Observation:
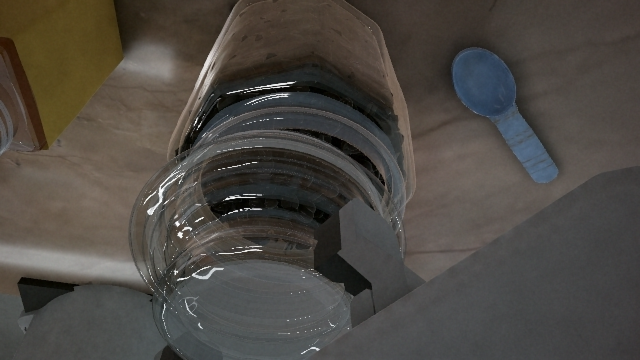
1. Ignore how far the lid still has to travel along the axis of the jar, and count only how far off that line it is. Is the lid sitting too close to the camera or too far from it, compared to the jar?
Too close
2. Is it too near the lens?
Yes
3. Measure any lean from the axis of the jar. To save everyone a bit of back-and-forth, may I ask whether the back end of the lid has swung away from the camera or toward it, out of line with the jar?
Toward
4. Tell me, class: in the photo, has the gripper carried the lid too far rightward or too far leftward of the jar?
It has carried it too far leftward.
